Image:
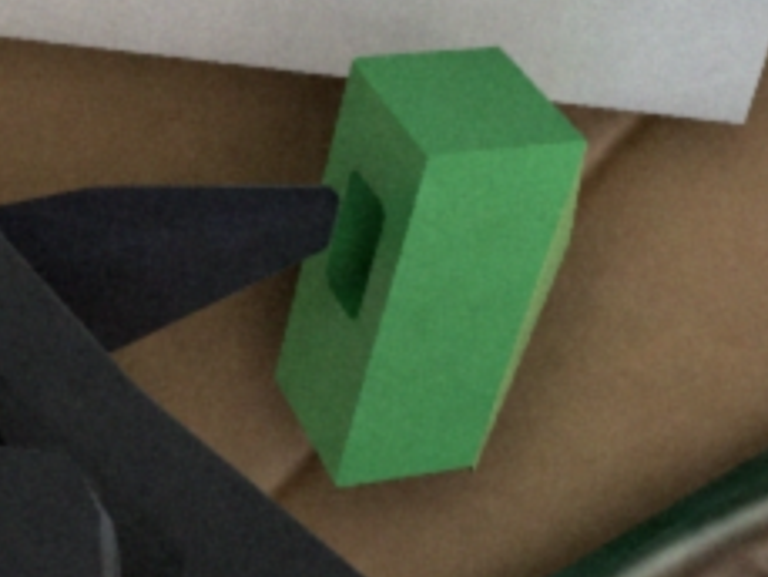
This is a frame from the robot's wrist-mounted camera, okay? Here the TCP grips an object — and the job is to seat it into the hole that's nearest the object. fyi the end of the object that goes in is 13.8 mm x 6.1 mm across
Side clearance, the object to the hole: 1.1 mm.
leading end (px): [333, 215]
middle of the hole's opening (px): [354, 246]
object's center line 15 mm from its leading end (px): [204, 247]
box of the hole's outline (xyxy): [323, 163, 387, 327]
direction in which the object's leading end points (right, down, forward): [0.95, -0.21, 0.25]
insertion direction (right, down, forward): [0.95, -0.08, 0.30]
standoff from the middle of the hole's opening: 3 mm
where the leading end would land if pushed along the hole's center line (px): [356, 212]
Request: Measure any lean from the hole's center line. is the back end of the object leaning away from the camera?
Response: yes
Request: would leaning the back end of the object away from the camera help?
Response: no
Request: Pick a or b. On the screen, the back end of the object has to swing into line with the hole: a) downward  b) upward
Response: b
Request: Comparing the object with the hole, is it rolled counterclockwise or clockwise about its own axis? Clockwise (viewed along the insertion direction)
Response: clockwise
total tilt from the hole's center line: 8°
